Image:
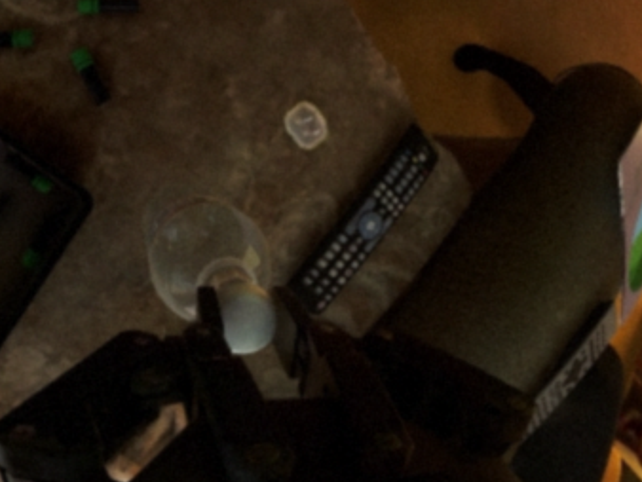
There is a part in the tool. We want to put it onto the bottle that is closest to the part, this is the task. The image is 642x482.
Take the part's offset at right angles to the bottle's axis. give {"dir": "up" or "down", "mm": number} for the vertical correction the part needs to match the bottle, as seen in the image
{"dir": "up", "mm": 3.5}

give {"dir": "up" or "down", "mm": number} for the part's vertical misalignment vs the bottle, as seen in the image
{"dir": "down", "mm": 3.5}
